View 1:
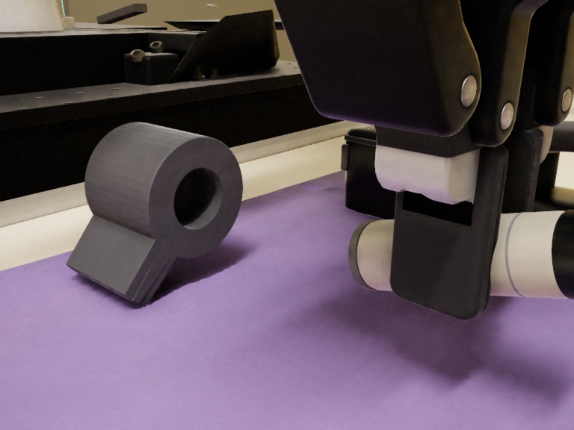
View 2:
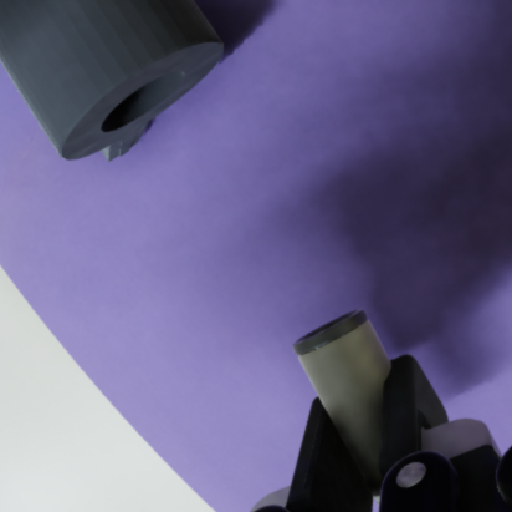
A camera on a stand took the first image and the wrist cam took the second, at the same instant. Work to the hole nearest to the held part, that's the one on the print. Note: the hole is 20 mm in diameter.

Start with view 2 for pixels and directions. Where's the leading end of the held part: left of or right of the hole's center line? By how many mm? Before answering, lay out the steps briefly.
Leading end at x=327, y=325, hole at x=142, y=101
Gap along the axis ≈ 62.3 mm
Pushed straight in, it lands at x=165, y=87
Its miss has a component of 26.6 px right
Scale that way ≈ 5.0 px/mm
Offset = 26.6 / 5.0 = 5.3 mm
=> Right, 5.3 mm
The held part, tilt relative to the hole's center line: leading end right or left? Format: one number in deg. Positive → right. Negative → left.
+7
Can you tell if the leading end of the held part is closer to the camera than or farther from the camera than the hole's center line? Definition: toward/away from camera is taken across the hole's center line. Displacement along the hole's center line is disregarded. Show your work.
View 2: leading end at x=327, y=325, hole at x=142, y=101
View 1: leading end at x=369, y=255, hole at x=198, y=198
Let g be the gap along the axis, d the offset away from view 2's camera, and s the offset to the right in view 2
s ≈ 5.3 mm
In view 2 it looks 60.4 mm out along the axis: 0.97 g + 0.25 d - 0.01 s = 60.4
In view 1 it looks 0.5 mm across the axis (down is positive): 1.0 d - 0.05 s = 0.5
Solving: g = 62.1 mm, d = 0.8 mm
=> Farther
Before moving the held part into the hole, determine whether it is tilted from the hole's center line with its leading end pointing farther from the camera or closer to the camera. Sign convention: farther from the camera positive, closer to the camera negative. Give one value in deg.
+15
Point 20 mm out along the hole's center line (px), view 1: x=243, y=212
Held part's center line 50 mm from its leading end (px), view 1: x=564, y=254
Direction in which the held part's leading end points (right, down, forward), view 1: [-0.70, 0.05, 0.71]
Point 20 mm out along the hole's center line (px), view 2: x=195, y=178
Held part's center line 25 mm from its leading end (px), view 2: x=377, y=422
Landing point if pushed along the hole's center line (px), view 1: x=210, y=203
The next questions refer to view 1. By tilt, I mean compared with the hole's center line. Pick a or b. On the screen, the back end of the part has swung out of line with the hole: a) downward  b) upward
b
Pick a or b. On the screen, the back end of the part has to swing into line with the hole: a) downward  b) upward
a
